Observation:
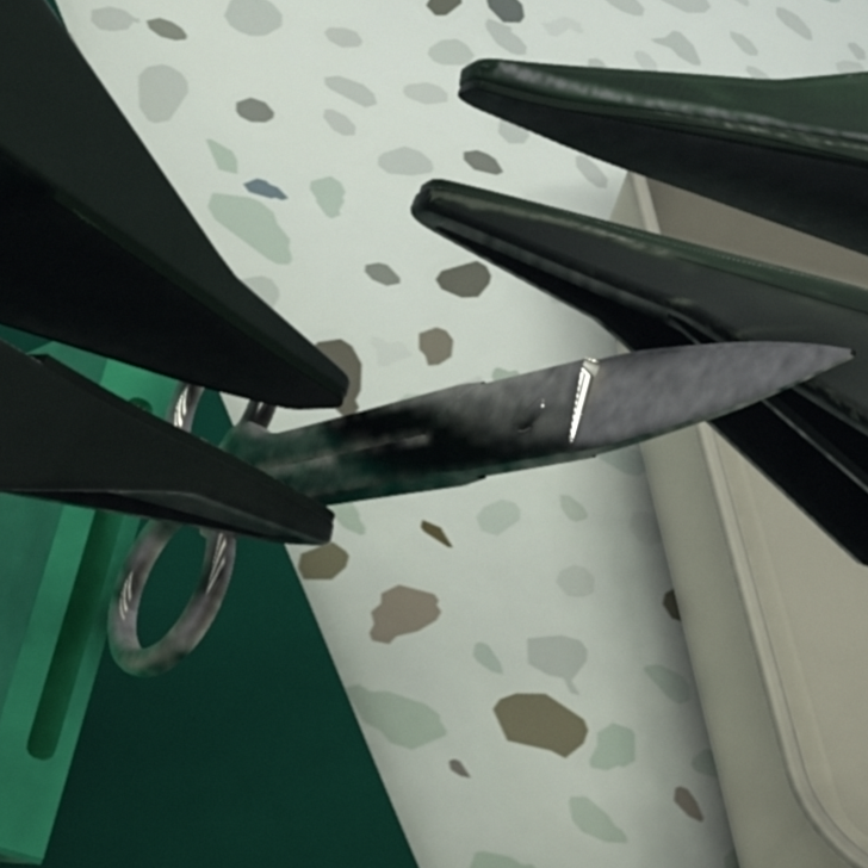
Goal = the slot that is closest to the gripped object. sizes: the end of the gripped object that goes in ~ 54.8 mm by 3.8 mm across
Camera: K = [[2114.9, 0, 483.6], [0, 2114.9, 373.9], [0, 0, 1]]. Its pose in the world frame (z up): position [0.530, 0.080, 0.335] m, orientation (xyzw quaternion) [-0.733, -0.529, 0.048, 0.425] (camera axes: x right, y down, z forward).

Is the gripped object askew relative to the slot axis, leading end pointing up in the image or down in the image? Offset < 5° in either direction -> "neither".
neither
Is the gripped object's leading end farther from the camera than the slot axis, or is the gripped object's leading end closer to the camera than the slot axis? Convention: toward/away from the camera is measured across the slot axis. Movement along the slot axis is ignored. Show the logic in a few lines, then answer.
Leading end at (148, 500), slot at (91, 573)
Gap along the axis ≈ 5.3 mm
Pushed straight in, it lands at (133, 504)
Its miss has a component of 55.8 px farther from the camera
Scale that way ≈ 6.26 px/mm
Offset = 55.8 / 6.26 = 8.9 mm
Answer: farther
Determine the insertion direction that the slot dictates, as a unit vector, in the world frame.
[-0.55, 0.00, -0.84]
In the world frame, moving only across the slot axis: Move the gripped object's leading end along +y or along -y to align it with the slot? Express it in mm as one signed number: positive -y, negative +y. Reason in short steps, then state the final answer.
Move down in the image ≈ 8.4 mm, along [0.83, 0.09, -0.55]
Move farther from the camera ≈ -8.9 mm, along [-0.08, 1.00, 0.05]
y: 8.4 × 0.09 + -8.9 × 1.0 = -8.1 mm
Answer: +8.1
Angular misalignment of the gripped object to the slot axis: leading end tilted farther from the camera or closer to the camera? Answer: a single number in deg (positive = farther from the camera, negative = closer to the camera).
-3
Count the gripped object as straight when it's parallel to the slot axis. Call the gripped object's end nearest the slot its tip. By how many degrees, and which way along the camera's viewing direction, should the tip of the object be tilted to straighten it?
3° away from the camera
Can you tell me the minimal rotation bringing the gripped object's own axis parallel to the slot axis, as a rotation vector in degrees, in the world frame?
[3, -1, -2]
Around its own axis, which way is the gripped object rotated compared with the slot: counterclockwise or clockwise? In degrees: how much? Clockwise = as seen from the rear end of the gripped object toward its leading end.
clockwise, 1°
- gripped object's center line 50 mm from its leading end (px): (336, 460)
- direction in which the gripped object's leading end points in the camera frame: [-0.61, 0.15, 0.78]
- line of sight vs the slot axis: 24°
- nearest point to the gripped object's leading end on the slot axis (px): (106, 570)
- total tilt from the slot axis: 4°
